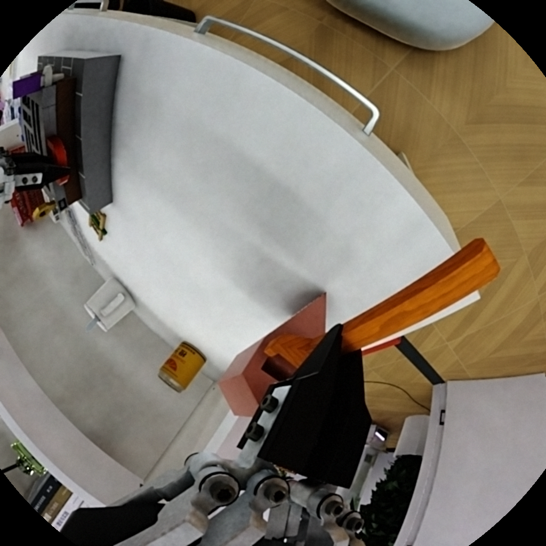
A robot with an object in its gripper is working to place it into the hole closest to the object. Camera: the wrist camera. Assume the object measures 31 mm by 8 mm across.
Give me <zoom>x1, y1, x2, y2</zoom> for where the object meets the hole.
<zoom>250, 240, 520, 510</zoom>
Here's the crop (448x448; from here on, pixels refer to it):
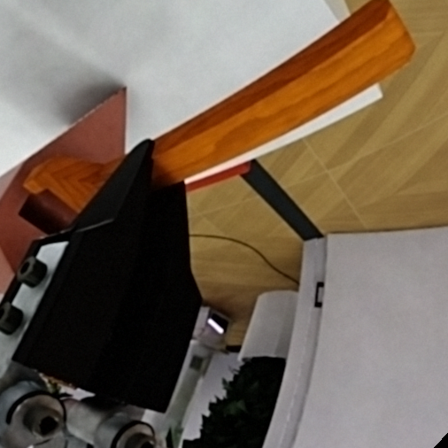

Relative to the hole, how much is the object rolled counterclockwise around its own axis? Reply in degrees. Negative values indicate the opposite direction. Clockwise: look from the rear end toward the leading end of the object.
-4

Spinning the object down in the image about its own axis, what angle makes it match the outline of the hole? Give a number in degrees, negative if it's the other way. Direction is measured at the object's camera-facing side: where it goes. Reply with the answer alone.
+4

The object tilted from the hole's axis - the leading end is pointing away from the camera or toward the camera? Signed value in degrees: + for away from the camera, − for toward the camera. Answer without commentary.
+1

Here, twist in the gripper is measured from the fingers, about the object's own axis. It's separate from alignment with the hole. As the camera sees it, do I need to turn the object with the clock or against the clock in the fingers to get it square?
against

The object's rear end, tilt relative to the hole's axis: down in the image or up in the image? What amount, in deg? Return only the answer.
0°

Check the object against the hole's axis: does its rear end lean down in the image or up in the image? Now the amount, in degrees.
0°
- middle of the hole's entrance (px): x=60, y=228
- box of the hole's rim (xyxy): [17, 191, 99, 261]
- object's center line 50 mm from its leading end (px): x=162, y=162
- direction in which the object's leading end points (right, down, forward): [-0.45, 0.50, 0.74]
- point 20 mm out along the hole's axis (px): x=92, y=218
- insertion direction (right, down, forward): [-0.45, 0.51, 0.73]
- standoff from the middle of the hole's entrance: 7.5 mm
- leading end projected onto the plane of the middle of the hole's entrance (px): x=51, y=208
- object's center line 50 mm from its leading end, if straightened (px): x=163, y=160
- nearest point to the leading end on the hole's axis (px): x=71, y=224
